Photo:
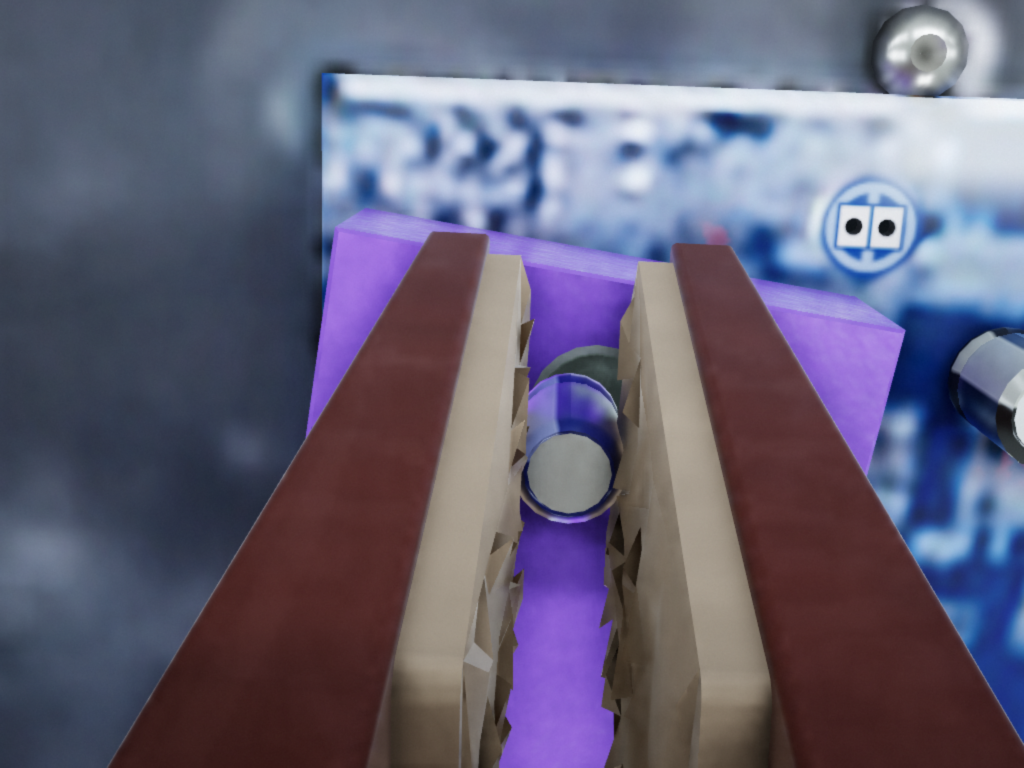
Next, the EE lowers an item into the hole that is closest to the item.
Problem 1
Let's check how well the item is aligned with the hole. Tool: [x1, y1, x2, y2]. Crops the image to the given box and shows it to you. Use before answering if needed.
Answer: [410, 300, 720, 610]
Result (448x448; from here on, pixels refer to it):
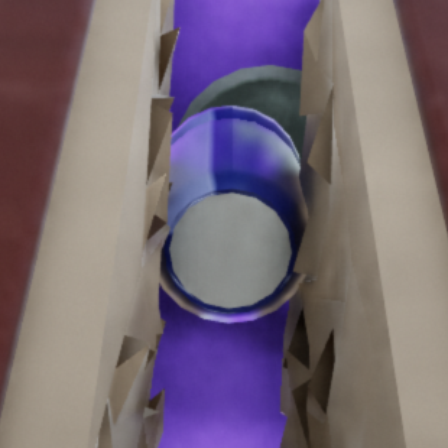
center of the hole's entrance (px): (267, 158)
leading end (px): (229, 171)
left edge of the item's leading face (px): (159, 177)
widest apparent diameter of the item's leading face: 142 px
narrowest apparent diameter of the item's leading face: 135 px
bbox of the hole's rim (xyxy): [185, 77, 349, 236]
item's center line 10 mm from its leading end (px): (230, 243)
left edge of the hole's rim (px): (184, 166)
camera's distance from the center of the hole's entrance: 7.6 cm
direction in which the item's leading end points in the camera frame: [0.05, -0.25, 0.97]
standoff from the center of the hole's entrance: 1.3 mm
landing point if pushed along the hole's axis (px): (229, 163)
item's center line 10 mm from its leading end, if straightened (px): (233, 241)
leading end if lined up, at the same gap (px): (268, 165)
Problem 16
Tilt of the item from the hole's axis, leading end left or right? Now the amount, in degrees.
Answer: 0.8 degrees right
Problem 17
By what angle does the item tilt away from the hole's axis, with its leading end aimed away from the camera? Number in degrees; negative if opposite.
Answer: -0.5
